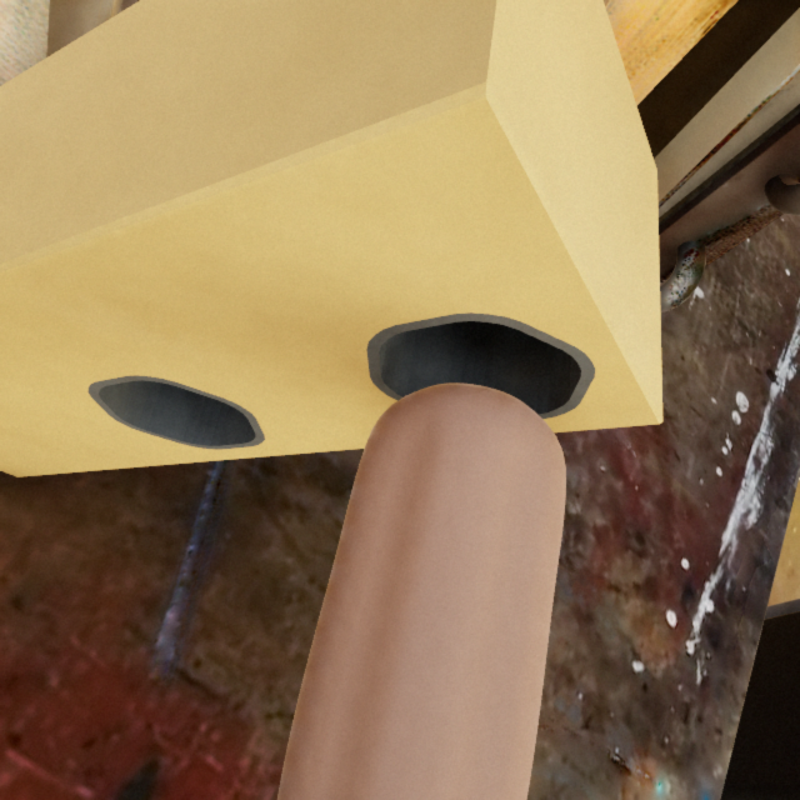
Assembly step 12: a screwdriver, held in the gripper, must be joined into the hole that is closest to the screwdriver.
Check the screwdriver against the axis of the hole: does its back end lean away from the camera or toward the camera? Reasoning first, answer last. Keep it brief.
If it were straight, the screwdriver would be seen about 65° from end-on
It's seen about 67° from end-on
Its back end leans 67 - 65 = 2° away from the camera, so its leading end points toward the camera
=> Away
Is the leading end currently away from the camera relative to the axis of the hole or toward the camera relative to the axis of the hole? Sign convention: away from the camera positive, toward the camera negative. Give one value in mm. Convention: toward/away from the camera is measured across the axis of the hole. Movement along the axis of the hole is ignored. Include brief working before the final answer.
Leading end at [474, 408], hole at [476, 376]
Gap along the axis ≈ 5.6 mm
Pushed straight in, it lands at [478, 377]
Its miss has a component of 0.2 px away from the camera
Scale that way ≈ 2.88 px/mm
Offset = 0.2 / 2.88 = 0.1 mm
=> 0.1
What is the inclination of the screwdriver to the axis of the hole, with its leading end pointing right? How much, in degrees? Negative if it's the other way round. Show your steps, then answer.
Leading end at [474, 408]
50 mm back along its center line: [410, 756]
If it were straight, that would be at [436, 763]
The difference has a component of 27.6 px left
At about 7.82 px/mm, that's 27.6 / 7.82 = 3.5 mm
Its back end leans asin(3.5 / 50) = 4° that way, so its leading end points right
=> 4
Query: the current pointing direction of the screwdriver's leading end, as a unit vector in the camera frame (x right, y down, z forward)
[0.21, -0.90, 0.38]
